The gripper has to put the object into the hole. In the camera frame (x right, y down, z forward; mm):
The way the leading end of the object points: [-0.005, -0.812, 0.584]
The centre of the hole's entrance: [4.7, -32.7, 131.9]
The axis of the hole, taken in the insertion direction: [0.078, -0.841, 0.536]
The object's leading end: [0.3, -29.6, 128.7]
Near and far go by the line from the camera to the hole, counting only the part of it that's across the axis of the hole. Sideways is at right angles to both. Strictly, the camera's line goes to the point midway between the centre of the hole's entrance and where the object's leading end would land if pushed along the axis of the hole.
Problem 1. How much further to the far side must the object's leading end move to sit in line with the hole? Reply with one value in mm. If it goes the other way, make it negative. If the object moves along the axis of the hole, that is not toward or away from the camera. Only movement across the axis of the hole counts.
+0.7
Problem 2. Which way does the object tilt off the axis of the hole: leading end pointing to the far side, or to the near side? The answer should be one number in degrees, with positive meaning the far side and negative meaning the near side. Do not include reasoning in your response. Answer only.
+3
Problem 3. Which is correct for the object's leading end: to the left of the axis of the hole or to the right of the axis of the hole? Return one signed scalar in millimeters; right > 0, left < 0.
-4.1
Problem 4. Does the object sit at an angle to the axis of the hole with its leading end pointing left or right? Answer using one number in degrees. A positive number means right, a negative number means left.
-5
